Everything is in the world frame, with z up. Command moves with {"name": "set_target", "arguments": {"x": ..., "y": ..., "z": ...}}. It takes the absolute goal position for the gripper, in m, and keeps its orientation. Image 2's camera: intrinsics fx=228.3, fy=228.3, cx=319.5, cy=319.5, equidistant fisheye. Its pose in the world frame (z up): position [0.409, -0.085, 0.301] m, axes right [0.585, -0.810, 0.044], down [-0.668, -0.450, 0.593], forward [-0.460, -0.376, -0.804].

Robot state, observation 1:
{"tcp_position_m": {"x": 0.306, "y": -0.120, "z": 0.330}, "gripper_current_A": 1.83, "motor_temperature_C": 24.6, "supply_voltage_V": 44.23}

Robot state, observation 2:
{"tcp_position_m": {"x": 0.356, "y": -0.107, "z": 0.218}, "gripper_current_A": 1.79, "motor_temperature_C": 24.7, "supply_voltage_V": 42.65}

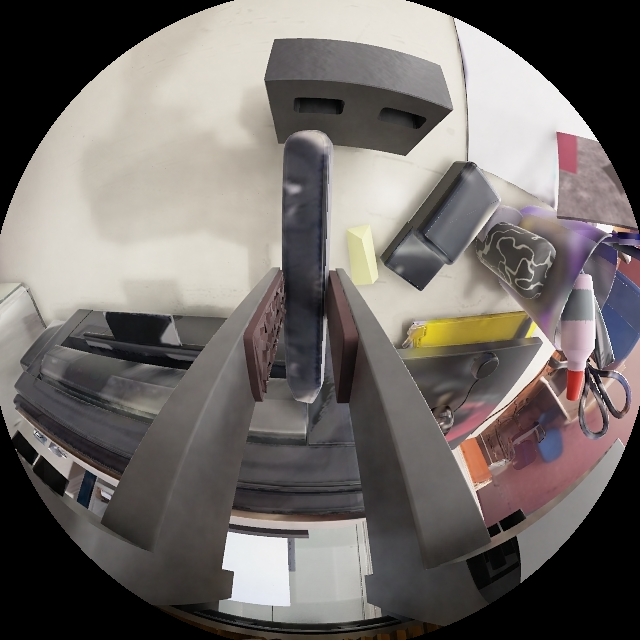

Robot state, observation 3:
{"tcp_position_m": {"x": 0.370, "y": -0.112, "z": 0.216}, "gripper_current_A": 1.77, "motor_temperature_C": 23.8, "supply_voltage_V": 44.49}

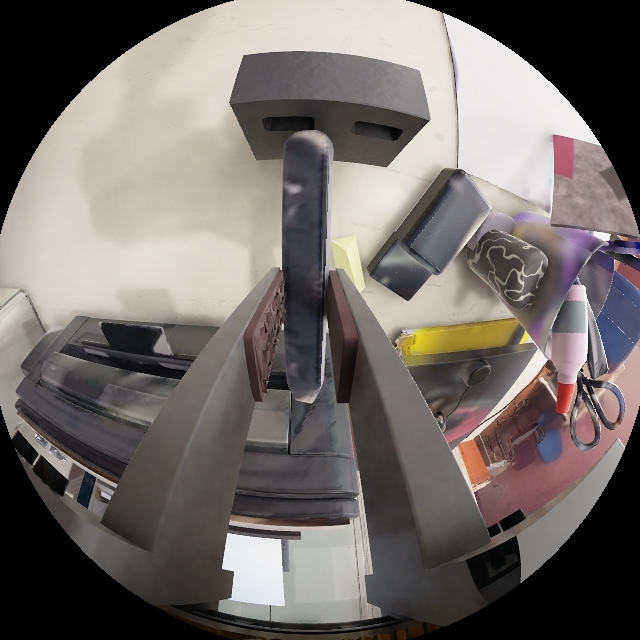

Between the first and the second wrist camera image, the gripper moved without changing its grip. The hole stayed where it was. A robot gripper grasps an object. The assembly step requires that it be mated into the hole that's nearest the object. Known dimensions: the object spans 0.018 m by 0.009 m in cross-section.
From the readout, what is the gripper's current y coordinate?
-0.112 m

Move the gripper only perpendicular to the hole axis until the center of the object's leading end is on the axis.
{"name": "set_target", "arguments": {"x": 0.366, "y": -0.105, "z": 0.218}}

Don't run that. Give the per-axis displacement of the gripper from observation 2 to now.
{"x": 0.014, "y": -0.005, "z": -0.002}
